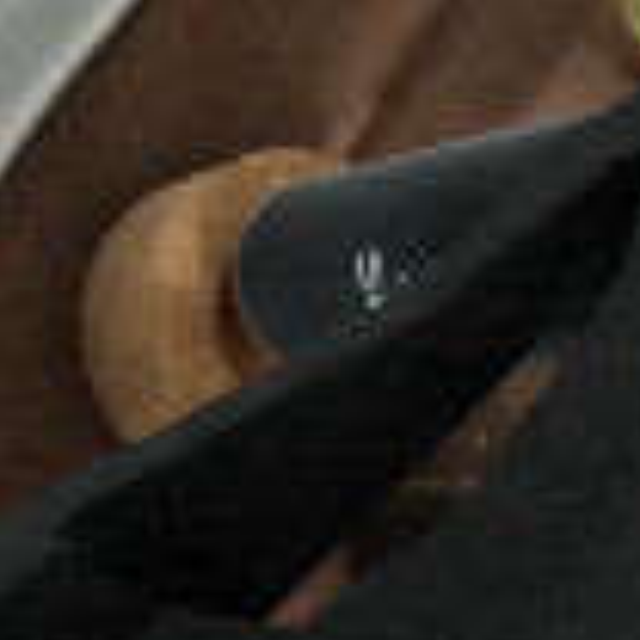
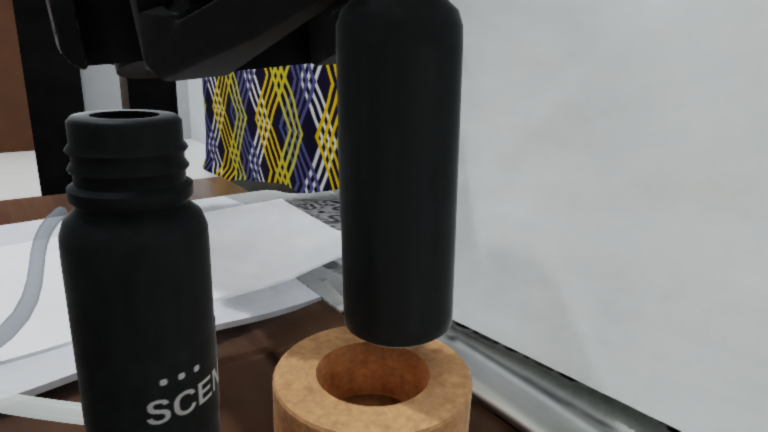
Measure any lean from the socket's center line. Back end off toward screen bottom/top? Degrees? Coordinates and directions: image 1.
Toward screen bottom, 2.0°
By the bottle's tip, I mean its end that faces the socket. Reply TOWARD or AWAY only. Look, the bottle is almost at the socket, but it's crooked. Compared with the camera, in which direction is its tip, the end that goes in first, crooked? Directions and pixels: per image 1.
TOWARD
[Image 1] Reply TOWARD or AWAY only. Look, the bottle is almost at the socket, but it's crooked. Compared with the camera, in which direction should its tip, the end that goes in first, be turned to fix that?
AWAY
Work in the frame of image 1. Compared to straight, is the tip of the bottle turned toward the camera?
Yes
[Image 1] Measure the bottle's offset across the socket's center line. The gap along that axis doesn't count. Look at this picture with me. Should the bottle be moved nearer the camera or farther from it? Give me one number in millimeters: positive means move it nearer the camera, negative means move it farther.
-3.1 mm
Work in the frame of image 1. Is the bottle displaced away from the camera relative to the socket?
No
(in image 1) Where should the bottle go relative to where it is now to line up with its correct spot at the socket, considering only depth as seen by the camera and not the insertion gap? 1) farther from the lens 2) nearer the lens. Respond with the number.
1
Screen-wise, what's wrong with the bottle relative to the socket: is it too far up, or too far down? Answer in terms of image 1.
It's too far up on the screen.
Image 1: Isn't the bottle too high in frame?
Yes
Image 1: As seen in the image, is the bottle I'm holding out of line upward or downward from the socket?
upward
